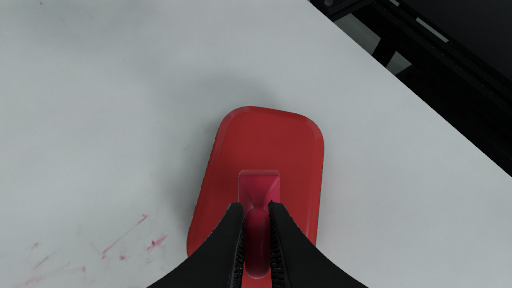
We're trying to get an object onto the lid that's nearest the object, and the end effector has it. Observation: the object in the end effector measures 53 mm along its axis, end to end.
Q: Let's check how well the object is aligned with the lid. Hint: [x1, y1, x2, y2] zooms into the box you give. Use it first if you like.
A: [130, 8, 410, 288]
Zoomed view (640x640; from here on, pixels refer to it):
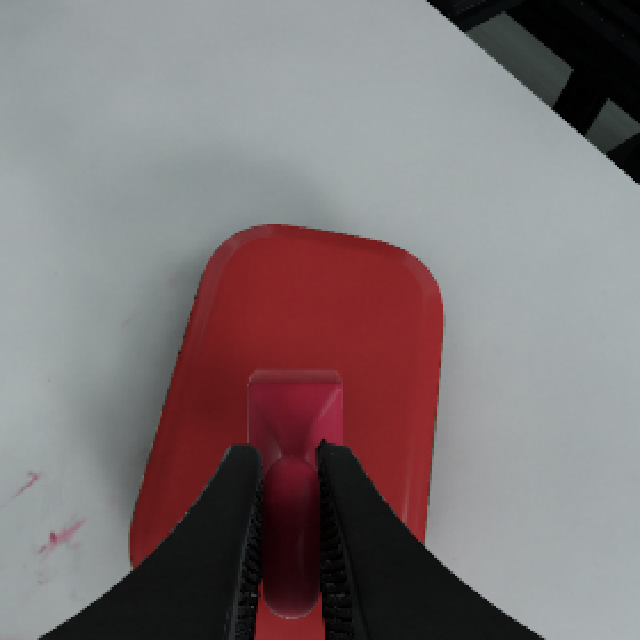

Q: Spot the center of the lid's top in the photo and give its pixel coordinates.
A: [298, 403]

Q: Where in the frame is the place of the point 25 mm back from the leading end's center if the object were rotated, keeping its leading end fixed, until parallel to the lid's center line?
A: [298, 421]

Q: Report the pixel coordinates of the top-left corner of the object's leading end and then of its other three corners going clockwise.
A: [252, 368], [339, 369], [338, 529], [254, 528]

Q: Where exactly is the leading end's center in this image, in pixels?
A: [296, 450]

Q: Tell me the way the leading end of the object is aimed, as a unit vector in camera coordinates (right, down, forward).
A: [0.03, -0.10, 0.99]

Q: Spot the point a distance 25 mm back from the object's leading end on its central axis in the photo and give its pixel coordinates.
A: [293, 488]

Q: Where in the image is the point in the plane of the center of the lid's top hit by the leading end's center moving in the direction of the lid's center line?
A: [293, 473]

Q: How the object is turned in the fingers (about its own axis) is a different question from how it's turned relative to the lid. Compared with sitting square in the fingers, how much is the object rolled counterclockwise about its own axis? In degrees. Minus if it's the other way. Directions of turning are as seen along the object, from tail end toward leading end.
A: 0.9

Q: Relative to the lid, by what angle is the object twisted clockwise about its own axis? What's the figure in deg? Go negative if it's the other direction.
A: -10.5

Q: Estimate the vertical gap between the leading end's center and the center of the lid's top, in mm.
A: 28.0

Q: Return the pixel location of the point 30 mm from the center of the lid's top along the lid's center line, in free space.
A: [301, 368]

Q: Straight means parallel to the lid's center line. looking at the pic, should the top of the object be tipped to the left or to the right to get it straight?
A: right

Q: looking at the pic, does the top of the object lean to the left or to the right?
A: left

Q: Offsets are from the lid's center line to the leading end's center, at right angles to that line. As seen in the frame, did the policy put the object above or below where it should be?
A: Below

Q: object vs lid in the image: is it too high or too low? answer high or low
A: low

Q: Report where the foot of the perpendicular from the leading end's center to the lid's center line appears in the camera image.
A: [301, 371]

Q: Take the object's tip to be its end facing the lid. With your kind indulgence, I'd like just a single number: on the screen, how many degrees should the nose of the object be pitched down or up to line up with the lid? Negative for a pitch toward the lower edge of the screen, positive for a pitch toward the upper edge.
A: -32.0°
